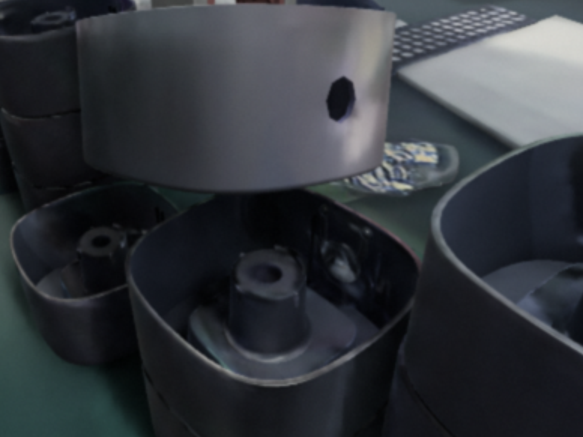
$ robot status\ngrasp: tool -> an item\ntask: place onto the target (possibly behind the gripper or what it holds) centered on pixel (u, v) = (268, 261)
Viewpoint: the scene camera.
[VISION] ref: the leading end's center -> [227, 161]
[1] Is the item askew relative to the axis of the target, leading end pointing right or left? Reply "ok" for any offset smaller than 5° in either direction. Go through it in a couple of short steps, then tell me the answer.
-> Leading end at [227, 161]
30 mm back along its center line: [228, 63]
If it were straight, that would be at [224, 70]
The difference has a component of 2.7 px right
At about 3.44 px/mm, that's 2.7 / 3.44 = 0.8 mm
Its upper end leans asin(0.8 / 30) = 2° that way, so its leading end points left
=> ok
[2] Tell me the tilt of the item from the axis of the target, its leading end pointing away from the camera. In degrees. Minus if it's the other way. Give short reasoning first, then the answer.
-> If it were straight, the item would be seen about 59° from end-on
It's seen about 80° from end-on
Its upper end leans 80 - 59 = 21° farther from the camera, so its leading end points closer to the camera
=> -21
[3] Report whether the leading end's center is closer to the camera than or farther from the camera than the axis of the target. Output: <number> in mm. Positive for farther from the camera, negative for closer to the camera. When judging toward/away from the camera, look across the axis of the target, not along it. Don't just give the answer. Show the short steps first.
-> Leading end at [227, 161], target at [268, 261]
Gap along the axis ≈ 28.3 mm
Pushed straight on, it lands at [229, 232]
Its miss has a component of 28.4 px farther from the camera
Scale that way ≈ 1.96 px/mm
Offset = 28.4 / 1.96 = 14.5 mm
=> 14.5
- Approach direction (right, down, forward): [0.09, 0.83, 0.55]
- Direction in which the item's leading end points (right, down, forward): [0.01, 0.97, 0.23]
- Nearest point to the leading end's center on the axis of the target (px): [270, 186]
